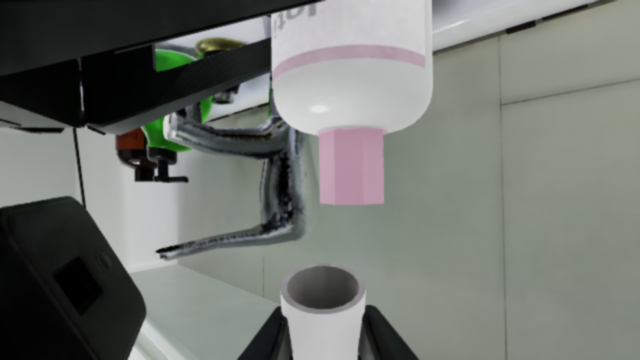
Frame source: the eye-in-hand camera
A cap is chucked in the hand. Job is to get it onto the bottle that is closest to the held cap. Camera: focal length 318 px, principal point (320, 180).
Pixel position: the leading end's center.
(322, 285)
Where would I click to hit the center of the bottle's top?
(352, 202)
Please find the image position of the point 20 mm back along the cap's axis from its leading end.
(323, 343)
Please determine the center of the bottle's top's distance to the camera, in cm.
9.0 cm
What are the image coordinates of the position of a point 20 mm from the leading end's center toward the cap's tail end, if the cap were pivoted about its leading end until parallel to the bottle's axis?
(324, 357)
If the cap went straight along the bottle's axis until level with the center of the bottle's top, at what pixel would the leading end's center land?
(321, 203)
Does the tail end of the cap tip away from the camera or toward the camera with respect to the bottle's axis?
away
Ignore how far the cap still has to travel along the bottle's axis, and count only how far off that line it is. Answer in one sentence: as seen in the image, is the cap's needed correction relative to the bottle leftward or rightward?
Its needed correction is rightward.
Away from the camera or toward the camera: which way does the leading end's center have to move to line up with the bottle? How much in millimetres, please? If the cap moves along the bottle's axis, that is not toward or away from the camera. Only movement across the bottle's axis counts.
Unclear from this view: probably between 5 mm toward and 10 mm away. I'd look again from closer, or from another side.
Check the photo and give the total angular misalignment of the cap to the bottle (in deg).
17 deg
